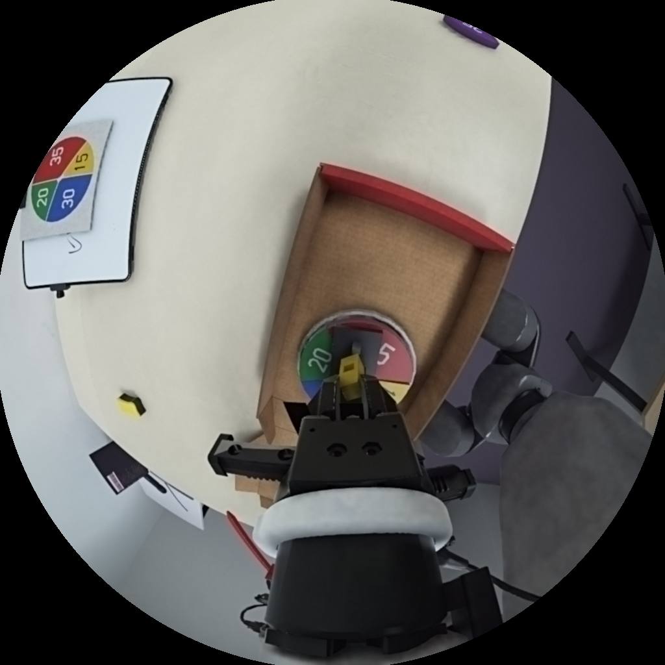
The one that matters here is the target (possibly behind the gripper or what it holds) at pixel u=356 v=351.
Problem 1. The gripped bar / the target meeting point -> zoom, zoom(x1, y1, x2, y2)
zoom(310, 310, 410, 410)
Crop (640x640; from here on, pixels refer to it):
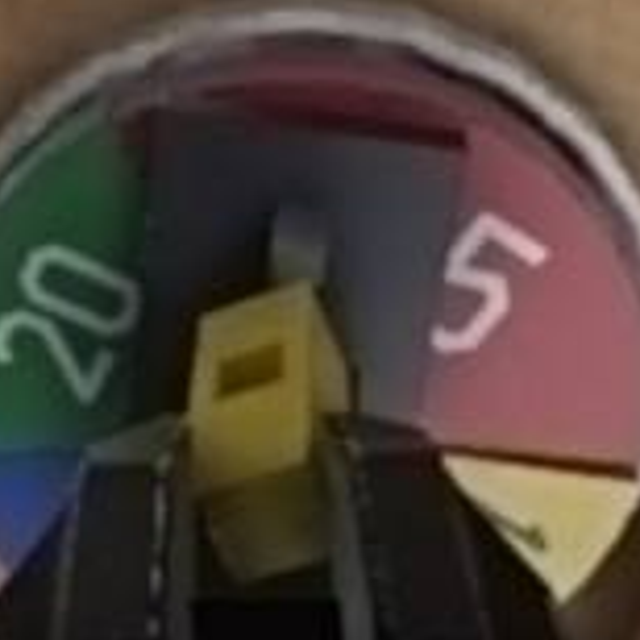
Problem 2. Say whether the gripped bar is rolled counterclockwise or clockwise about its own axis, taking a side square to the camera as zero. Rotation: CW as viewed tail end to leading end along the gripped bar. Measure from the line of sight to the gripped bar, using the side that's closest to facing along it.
counterclockwise
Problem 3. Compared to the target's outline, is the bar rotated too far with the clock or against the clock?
against
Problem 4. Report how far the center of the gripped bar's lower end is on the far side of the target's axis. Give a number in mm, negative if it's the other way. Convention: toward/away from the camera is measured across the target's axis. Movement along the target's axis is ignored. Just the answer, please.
+9.3
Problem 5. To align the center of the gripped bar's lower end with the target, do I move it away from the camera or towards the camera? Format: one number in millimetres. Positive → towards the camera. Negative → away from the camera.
+9.3
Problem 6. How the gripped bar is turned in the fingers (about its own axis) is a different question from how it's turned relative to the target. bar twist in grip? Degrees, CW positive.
-20°
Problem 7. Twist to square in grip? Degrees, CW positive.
+20°
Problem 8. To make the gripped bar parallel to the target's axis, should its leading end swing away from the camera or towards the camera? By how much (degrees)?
1° towards
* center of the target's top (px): [298, 269]
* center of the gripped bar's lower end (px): [274, 344]
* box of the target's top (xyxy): [271, 244, 325, 293]
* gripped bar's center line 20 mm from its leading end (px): [272, 428]
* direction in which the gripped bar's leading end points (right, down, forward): [0.09, -0.35, 0.93]
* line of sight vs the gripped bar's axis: 28°
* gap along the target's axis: 2.9 mm
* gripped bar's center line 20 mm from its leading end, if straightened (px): [266, 429]
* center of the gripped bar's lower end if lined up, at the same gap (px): [297, 279]
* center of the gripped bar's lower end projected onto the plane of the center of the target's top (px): [275, 334]
